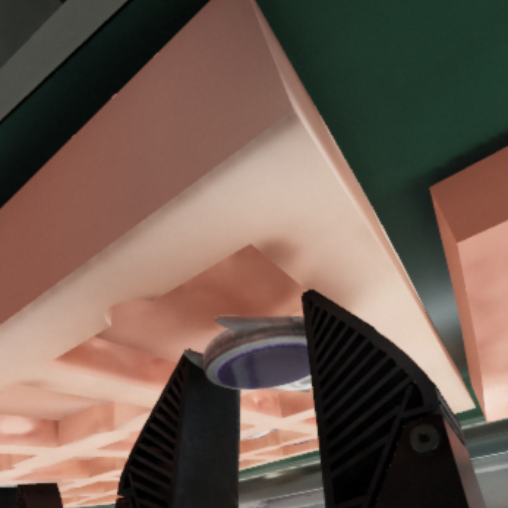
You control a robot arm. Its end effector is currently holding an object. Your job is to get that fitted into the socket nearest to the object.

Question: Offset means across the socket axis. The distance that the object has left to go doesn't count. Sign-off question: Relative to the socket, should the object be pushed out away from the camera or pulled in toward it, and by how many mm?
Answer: Out away from the camera, 2.7 mm
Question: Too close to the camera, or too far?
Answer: Too close.
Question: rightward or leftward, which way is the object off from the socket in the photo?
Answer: rightward
